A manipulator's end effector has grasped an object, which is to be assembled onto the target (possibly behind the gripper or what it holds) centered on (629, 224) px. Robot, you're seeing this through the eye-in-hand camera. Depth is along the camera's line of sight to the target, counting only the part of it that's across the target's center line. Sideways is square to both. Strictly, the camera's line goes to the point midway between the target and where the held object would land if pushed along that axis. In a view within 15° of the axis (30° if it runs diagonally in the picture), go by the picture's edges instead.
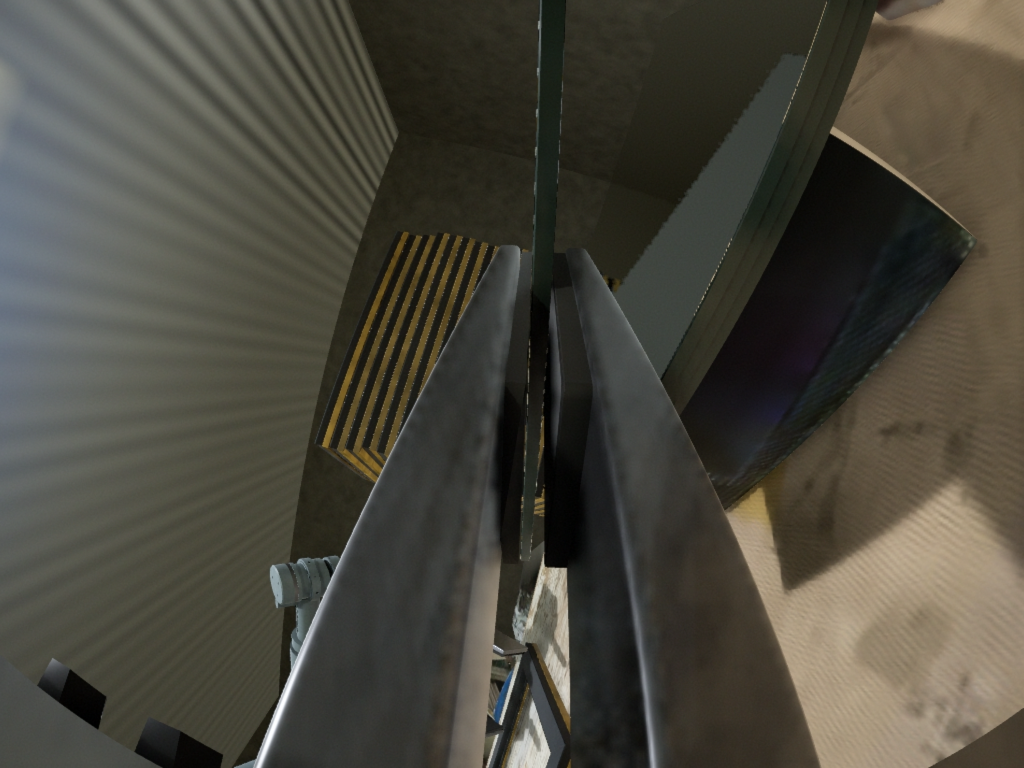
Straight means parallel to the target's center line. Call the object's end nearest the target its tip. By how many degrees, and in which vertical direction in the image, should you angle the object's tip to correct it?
13° down
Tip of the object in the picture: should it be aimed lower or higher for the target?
lower
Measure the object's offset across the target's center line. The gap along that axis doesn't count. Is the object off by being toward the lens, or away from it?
Toward the lens, 6.7 mm.
